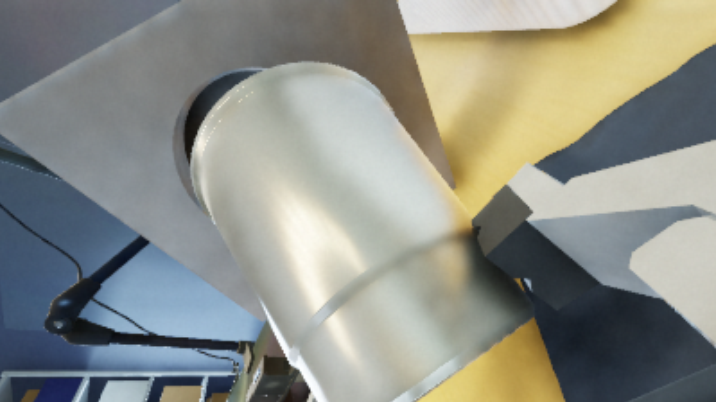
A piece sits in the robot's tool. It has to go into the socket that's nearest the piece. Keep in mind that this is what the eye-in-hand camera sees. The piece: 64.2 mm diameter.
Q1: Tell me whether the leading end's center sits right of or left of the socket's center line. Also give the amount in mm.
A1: Right, 9 mm
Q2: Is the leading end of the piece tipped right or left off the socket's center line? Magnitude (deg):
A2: Left, 10 degrees
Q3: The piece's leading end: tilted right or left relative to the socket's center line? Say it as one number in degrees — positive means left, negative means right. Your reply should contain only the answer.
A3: +10
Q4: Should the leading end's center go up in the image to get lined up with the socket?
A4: No
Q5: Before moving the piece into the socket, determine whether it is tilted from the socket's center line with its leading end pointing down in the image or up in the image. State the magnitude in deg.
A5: Up, 24 degrees
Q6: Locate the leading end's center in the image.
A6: (312, 175)
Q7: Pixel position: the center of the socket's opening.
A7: (278, 168)
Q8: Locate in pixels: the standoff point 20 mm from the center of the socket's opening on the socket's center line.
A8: (283, 181)
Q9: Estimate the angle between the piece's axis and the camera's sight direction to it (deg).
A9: 42 degrees
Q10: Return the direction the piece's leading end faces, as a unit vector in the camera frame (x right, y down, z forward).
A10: [-0.53, -0.74, 0.42]
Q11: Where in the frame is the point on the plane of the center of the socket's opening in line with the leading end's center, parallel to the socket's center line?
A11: (298, 155)
